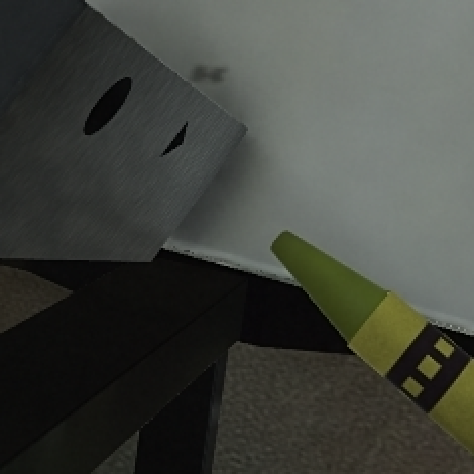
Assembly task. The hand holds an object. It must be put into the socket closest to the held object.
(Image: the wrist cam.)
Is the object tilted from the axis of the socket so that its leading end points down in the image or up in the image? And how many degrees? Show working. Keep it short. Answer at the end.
Leading end at (277, 238)
20 mm back along its center line: (414, 356)
If it were straight, that would be at (421, 347)
The difference has a component of 10.7 px down in the image
At about 9.22 px/mm, that's 10.7 / 9.22 = 1.2 mm
Its tail end leans asin(1.2 / 20) = 3° that way, so its leading end points up in the image
Answer: Up, 3 degrees
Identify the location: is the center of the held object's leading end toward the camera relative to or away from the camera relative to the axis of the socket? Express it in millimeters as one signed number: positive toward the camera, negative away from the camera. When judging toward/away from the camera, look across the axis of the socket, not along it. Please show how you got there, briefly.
Leading end at (277, 238), socket at (108, 106)
Gap along the axis ≈ 22.4 mm
Pushed straight in, it lands at (125, 123)
Its miss has a component of 24.5 px away from the camera
Scale that way ≈ 2.63 px/mm
Offset = 24.5 / 2.63 = 9.3 mm
Answer: -9.3
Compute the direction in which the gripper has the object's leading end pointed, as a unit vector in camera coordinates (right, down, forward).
[-0.76, -0.61, 0.20]
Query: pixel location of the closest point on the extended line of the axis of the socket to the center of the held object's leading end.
(271, 229)
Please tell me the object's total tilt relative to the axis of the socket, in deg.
4 degrees
